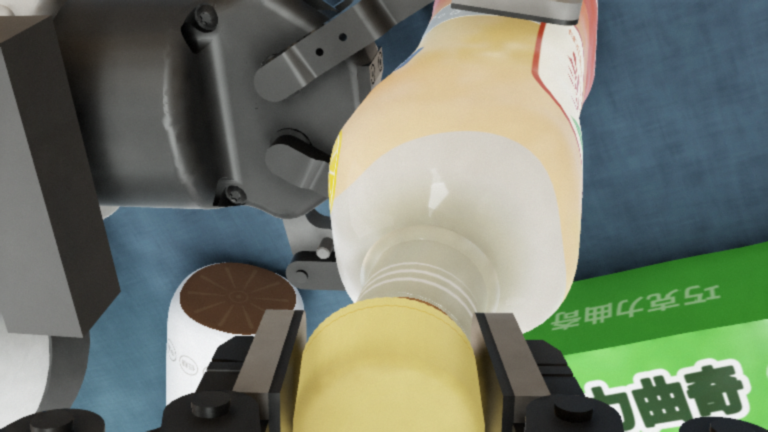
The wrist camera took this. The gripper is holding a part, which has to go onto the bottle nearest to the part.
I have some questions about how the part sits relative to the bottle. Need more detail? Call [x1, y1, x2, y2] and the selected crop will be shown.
[300, 122, 610, 432]
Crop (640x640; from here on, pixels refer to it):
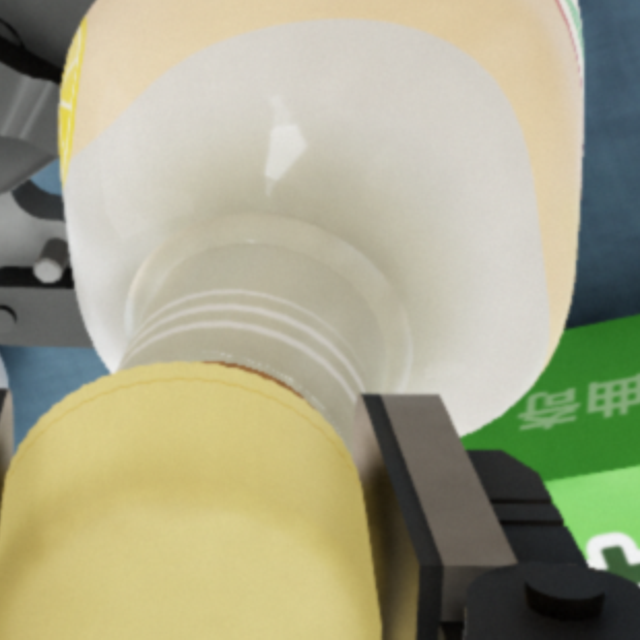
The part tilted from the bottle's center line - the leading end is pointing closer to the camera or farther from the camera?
Farther
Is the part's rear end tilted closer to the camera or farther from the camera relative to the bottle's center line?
Closer
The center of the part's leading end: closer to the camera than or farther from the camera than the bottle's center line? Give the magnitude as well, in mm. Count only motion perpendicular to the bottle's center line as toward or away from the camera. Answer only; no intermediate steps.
Closer, 7.2 mm
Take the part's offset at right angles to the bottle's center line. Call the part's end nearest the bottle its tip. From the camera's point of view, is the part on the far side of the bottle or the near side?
The near side
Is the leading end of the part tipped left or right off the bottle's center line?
Left
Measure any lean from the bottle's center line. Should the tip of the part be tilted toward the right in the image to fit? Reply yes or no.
yes
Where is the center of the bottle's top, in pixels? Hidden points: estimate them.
(224, 462)
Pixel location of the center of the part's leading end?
(182, 517)
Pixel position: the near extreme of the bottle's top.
(260, 356)
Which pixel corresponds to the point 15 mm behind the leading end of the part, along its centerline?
(182, 630)
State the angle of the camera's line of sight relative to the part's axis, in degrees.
35°
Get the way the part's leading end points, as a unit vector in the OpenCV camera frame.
[0.00, -0.42, 0.91]
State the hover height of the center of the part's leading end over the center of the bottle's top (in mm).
17.4 mm
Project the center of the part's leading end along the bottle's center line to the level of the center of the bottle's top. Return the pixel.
(224, 397)
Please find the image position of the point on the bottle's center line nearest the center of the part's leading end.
(182, 584)
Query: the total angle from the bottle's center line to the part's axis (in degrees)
14°
